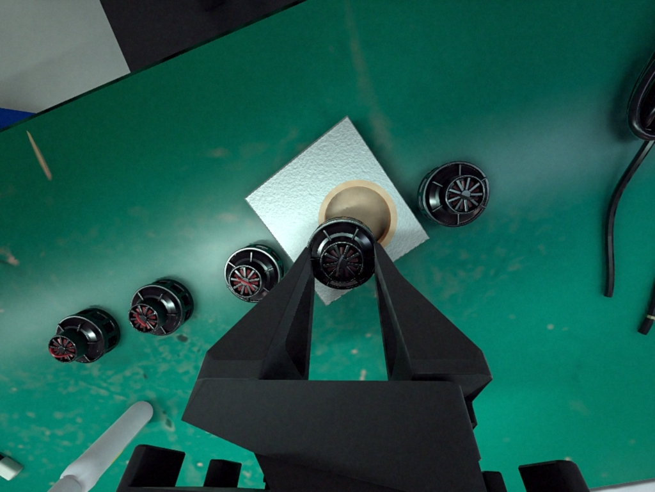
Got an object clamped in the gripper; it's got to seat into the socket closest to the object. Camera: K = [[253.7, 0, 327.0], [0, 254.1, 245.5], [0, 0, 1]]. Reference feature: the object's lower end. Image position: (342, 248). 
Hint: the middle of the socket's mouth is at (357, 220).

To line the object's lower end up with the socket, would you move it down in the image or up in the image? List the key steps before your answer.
Leading end at (342, 248), socket at (357, 220)
Gap along the axis ≈ 6.1 mm
Pushed straight in, it lands at (342, 246)
Its miss has a component of 26.5 px down in the image
Scale that way ≈ 1.66 px/mm
Offset = 26.5 / 1.66 = 16.0 mm
=> Up

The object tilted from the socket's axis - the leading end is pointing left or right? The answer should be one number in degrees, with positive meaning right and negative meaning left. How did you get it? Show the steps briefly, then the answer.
Leading end at (342, 248)
30 mm back along its center line: (341, 265)
If it were straight, that would be at (342, 261)
The difference has a component of 0.3 px left
At about 2.15 px/mm, that's 0.3 / 2.15 = 0.1 mm
Its back end leans asin(0.1 / 30) = 0° that way
=> 0

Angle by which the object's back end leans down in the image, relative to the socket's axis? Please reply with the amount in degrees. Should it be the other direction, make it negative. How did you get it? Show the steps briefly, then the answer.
Leading end at (342, 248)
30 mm back along its center line: (341, 265)
If it were straight, that would be at (342, 261)
The difference has a component of 4.2 px down in the image
At about 2.08 px/mm, that's 4.2 / 2.08 = 2.0 mm
Its back end leans asin(2.0 / 30) = 4° that way, so its leading end points up in the image
=> 4
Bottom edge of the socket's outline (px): (356, 252)
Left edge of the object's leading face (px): (309, 248)
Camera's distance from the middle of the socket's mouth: 15.2 cm
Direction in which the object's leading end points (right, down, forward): [0.07, -0.25, 0.96]
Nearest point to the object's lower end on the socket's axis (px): (357, 221)
